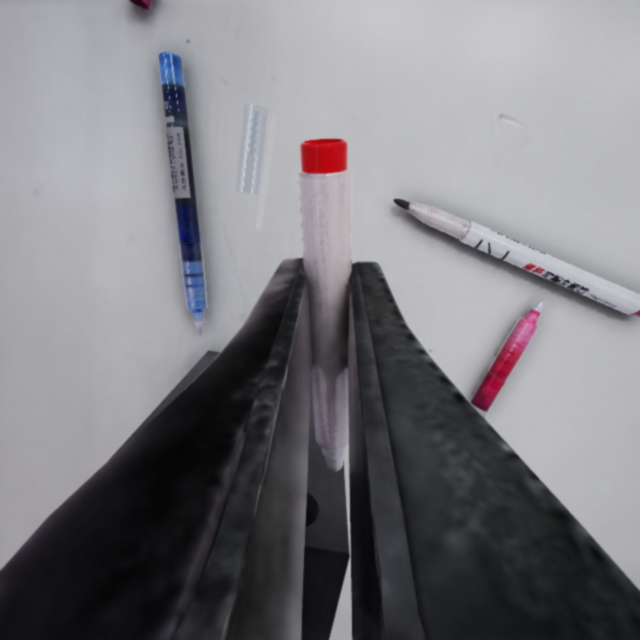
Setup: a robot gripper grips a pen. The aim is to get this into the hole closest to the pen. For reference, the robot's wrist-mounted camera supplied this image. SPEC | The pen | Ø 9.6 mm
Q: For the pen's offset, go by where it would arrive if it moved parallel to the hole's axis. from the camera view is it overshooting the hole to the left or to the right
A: to the right
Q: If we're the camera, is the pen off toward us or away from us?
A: away from us
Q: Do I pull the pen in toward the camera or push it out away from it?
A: Pull it in toward the camera, 6 mm.
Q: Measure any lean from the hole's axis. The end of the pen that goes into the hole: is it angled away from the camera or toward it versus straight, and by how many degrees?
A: Away from the camera, 18°
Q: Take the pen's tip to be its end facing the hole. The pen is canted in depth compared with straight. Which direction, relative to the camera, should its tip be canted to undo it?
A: Toward the camera
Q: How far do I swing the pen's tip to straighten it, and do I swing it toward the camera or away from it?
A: 18°, toward the camera
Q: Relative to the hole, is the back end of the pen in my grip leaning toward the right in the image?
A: No
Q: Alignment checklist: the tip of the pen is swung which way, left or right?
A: right
